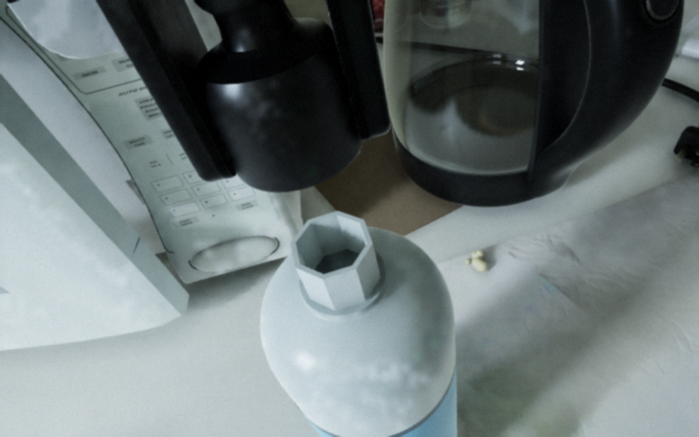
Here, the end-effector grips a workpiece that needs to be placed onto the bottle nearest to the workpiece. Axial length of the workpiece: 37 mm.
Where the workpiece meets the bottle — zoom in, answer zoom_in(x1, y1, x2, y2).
zoom_in(120, 0, 530, 410)
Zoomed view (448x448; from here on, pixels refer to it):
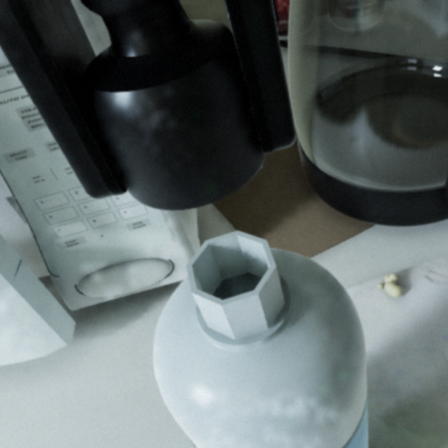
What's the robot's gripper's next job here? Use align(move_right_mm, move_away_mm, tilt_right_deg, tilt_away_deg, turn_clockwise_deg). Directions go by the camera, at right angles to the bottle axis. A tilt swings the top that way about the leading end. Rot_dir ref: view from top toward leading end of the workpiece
align(-0.4, 1.5, 1, -5, 0)
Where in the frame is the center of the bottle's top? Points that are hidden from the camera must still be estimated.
(230, 265)
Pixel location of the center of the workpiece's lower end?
(197, 164)
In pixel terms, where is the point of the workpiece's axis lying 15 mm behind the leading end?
(171, 93)
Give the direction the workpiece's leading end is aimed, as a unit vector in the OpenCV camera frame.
[0.22, 0.70, 0.68]
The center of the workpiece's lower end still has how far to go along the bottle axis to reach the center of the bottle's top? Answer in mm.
33 mm
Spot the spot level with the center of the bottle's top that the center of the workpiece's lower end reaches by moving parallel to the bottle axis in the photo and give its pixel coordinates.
(233, 269)
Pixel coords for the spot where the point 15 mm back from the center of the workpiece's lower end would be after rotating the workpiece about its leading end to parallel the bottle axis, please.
(174, 97)
